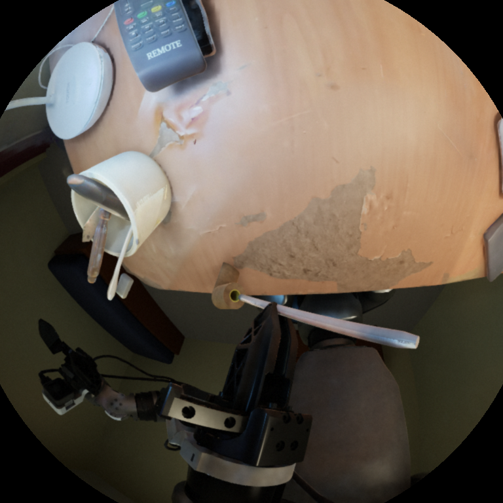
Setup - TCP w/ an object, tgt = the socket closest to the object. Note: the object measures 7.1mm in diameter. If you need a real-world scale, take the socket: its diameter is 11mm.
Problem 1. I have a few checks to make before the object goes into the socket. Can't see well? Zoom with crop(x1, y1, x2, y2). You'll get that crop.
crop(190, 240, 290, 340)
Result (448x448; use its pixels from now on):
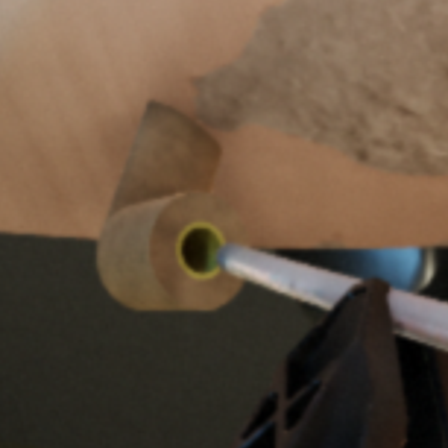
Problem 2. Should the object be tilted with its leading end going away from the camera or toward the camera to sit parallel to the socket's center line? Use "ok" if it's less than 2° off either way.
Toward
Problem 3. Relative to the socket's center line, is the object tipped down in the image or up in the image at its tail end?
Down
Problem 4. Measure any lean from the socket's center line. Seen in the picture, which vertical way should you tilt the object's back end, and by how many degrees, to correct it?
Up, 9°
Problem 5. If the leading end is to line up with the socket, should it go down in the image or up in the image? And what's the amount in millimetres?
Up, 2 mm
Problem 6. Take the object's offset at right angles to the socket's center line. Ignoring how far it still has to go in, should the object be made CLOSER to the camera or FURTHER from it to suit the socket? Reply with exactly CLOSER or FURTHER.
CLOSER
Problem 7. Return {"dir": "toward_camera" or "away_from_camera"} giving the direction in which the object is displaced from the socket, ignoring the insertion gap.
{"dir": "away_from_camera"}
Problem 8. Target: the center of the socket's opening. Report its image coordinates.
(201, 250)
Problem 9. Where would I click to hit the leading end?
(229, 257)
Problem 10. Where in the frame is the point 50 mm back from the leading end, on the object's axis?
(329, 290)
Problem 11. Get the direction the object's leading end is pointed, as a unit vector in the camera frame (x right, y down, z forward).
[-0.42, 0.09, 0.90]
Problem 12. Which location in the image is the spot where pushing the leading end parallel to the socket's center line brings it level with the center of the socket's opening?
(224, 258)
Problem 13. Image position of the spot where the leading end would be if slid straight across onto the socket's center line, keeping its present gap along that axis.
(207, 249)
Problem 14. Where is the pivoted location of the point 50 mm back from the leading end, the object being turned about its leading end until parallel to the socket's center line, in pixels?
(369, 240)
